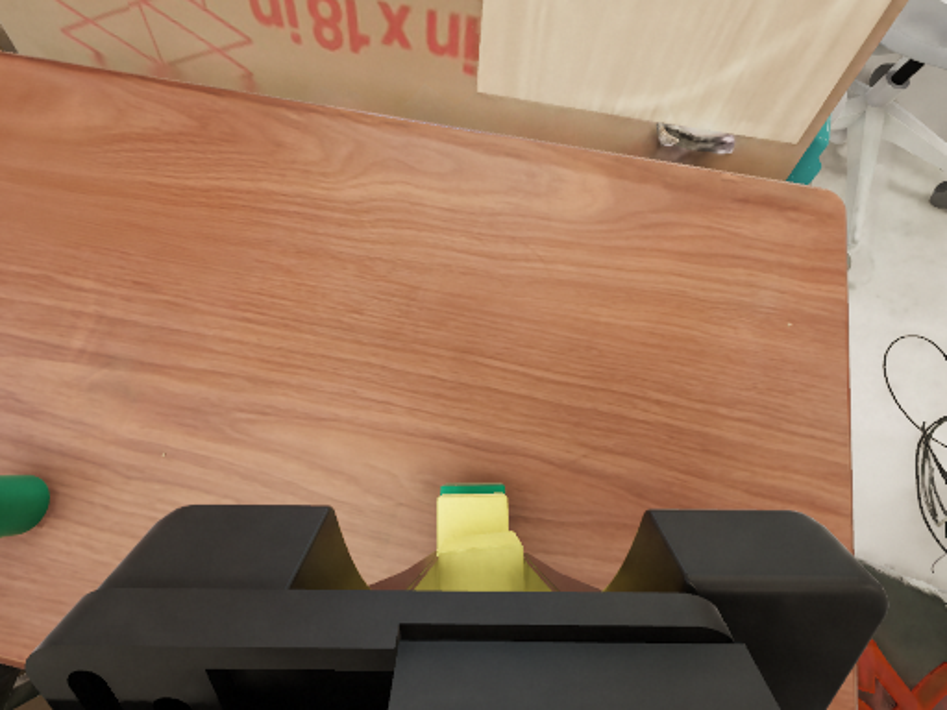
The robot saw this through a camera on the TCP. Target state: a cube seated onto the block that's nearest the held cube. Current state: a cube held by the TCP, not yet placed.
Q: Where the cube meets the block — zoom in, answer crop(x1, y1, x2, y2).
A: crop(310, 350, 670, 710)
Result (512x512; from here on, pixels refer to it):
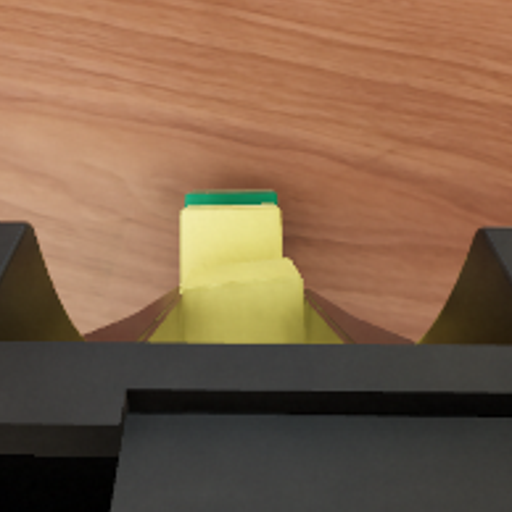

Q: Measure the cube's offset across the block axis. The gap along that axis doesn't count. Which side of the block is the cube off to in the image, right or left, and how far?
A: Right, 3.0 mm

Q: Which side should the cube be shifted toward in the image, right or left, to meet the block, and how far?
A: Left, 3.0 mm

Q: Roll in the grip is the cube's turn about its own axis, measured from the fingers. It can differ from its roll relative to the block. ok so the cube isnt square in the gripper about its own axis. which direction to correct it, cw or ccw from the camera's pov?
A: cw

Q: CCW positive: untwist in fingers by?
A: -5°

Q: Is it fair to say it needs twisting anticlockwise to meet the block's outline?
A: No

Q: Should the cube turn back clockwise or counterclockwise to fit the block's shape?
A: clockwise
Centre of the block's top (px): [232, 323]
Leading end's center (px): [244, 321]
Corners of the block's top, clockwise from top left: [180, 209], [281, 207], [290, 449], [179, 451]
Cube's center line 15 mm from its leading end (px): [244, 337]
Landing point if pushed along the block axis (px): [243, 319]
